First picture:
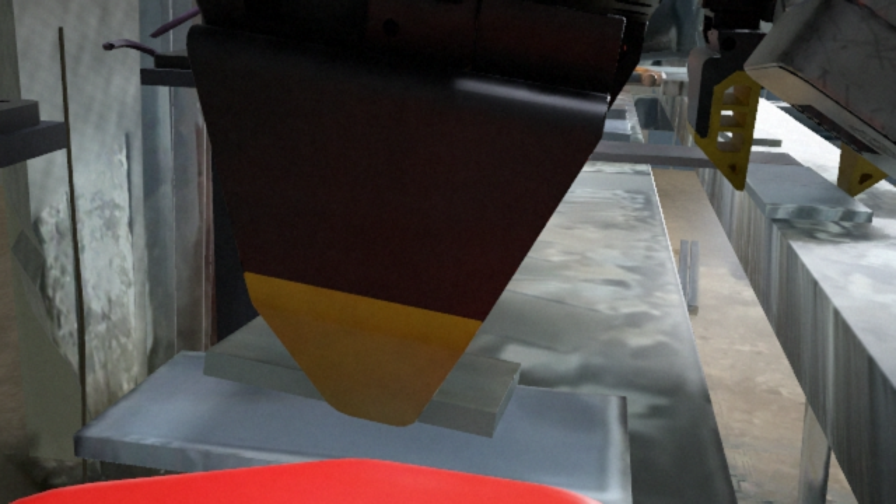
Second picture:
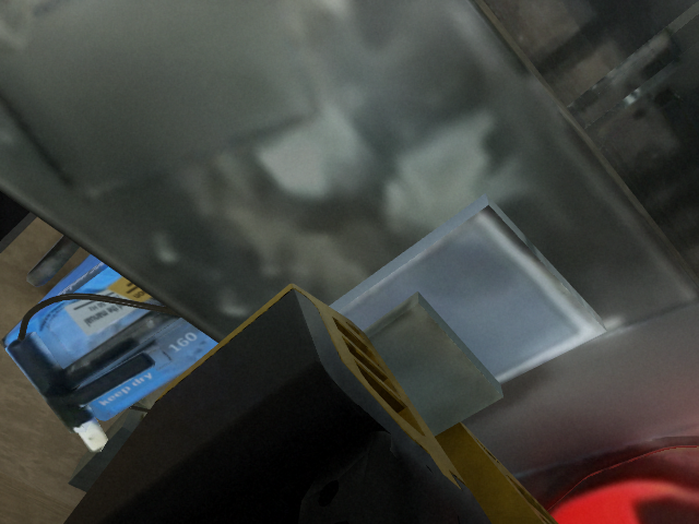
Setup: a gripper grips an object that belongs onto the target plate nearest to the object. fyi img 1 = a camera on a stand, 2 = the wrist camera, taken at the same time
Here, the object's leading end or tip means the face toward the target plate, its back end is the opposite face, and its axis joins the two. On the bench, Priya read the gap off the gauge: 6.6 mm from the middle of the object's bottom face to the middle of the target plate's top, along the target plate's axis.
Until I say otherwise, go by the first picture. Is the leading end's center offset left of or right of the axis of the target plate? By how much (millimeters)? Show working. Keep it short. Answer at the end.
Leading end at (368, 381), target plate at (370, 413)
Gap along the axis ≈ 6.6 mm
Pushed straight on, it lands at (368, 412)
Its miss has a component of 2.8 px left
Scale that way ≈ 5.1 px/mm
Offset = 2.8 / 5.1 = 0.5 mm
So: 0.5 mm left
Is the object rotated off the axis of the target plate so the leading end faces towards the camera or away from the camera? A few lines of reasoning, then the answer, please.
If it were straight, the object would be seen about 66° from end-on
It's seen about 70° from end-on
Its back end leans 70 - 66 = 4° away from the camera, so its leading end points towards the camera
So: Towards
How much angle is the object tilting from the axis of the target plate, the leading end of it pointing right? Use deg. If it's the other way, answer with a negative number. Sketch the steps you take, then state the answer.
Leading end at (368, 381)
10 mm back along its center line: (375, 332)
If it were straight, that would be at (369, 333)
The difference has a component of 6.1 px right
At about 5.22 px/mm, that's 6.1 / 5.22 = 1.2 mm
Its back end leans asin(1.2 / 10) = 7° that way, so its leading end points left
So: -7
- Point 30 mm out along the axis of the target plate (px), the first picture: (373, 268)
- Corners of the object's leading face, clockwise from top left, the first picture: (199, 376), (262, 333), (517, 385), (500, 440)
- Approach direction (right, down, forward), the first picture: [-0.04, 0.96, 0.28]
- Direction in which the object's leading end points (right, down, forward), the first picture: [-0.15, 0.97, 0.19]
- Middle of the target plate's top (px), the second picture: (373, 377)
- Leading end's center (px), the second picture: (369, 398)
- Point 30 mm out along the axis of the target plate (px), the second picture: (367, 488)
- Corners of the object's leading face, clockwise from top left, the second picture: (243, 416), (417, 290), (505, 379), (330, 485)
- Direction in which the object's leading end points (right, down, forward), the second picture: [0.07, -0.47, 0.88]
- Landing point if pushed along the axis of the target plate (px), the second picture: (370, 377)
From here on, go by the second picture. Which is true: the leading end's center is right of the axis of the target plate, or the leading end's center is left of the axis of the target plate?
Left
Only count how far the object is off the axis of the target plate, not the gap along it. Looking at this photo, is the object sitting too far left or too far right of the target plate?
It's sitting too far left.
